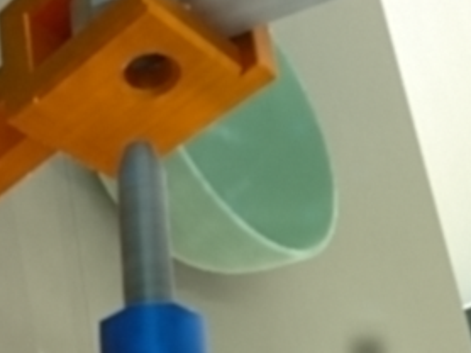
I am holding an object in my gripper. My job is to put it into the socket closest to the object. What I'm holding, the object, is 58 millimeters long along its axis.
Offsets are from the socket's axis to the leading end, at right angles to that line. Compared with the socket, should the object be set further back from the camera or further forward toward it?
Further back
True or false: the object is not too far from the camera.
True
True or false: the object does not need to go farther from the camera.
False
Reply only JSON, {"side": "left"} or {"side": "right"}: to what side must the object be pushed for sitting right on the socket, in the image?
{"side": "right"}
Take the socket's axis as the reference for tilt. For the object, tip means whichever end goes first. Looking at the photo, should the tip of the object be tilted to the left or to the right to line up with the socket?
To the left.
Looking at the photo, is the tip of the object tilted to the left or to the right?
To the right.
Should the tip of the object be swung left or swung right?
It should be swung left.
